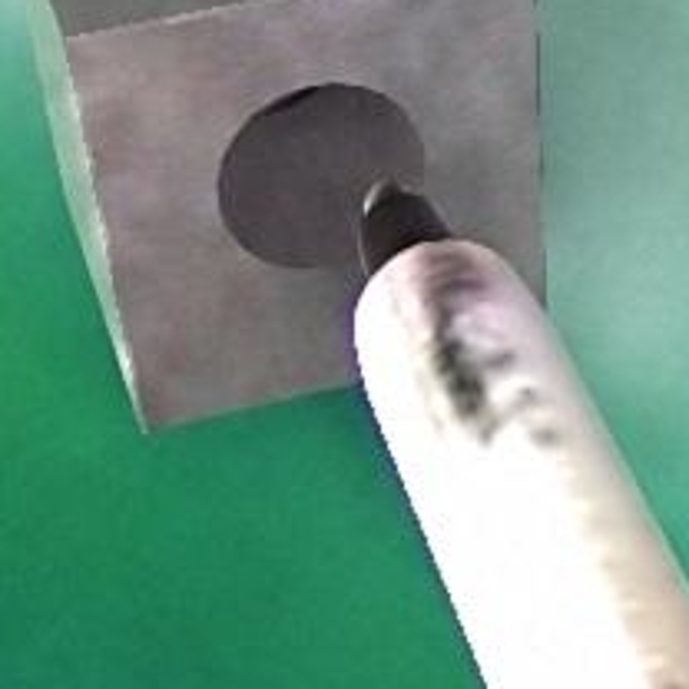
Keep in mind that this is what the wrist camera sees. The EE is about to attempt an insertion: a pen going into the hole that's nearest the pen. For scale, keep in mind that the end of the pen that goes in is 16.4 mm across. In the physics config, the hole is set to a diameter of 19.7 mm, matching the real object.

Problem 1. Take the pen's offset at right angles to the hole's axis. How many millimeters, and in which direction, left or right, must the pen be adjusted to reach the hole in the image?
4 mm, left

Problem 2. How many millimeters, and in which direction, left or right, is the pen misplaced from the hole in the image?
4 mm, right

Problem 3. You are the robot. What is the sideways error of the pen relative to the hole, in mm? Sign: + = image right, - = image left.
+4 mm

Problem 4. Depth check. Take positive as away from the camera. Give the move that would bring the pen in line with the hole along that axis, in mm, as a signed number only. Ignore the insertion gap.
-2
